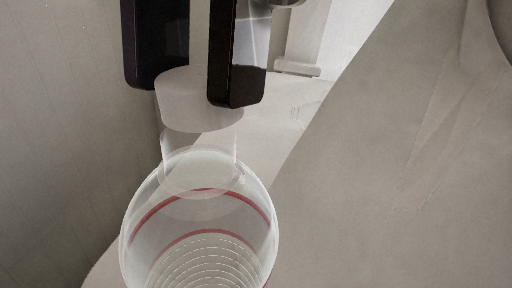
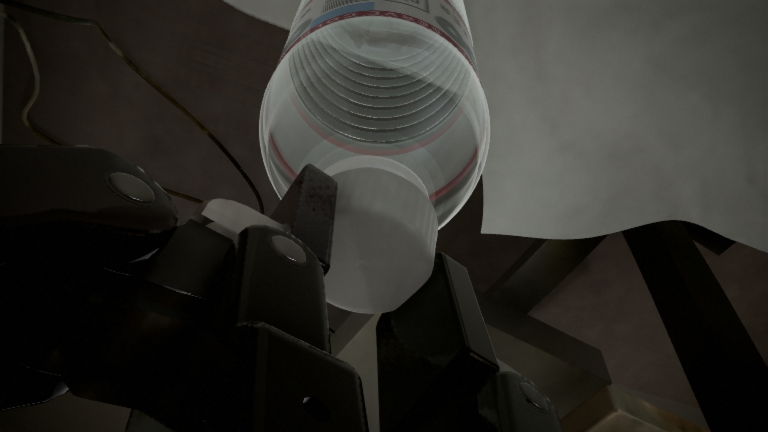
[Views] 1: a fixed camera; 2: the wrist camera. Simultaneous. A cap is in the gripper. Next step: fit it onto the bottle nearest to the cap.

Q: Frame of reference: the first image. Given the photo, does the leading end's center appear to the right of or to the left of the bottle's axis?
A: Right
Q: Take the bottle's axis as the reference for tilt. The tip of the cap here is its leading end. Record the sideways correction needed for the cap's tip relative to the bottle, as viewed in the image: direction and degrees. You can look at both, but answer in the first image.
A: Left, 6°
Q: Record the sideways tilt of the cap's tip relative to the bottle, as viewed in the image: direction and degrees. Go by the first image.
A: Right, 6°
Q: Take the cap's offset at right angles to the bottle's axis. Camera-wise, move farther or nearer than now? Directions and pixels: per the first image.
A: Nearer
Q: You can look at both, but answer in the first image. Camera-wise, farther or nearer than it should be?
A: Farther
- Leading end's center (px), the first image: (204, 112)
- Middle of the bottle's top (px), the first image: (201, 166)
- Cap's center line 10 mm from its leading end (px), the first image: (200, 83)
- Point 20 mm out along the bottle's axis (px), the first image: (198, 114)
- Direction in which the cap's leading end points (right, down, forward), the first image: [0.01, 0.83, 0.55]
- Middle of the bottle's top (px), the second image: (369, 210)
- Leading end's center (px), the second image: (371, 225)
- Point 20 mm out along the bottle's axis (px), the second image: (364, 266)
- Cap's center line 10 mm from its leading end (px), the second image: (363, 256)
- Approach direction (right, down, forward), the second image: [0.03, -0.60, 0.80]
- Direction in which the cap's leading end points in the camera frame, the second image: [0.12, -0.58, 0.80]
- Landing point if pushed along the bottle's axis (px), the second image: (374, 180)
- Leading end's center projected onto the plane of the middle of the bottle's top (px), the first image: (205, 152)
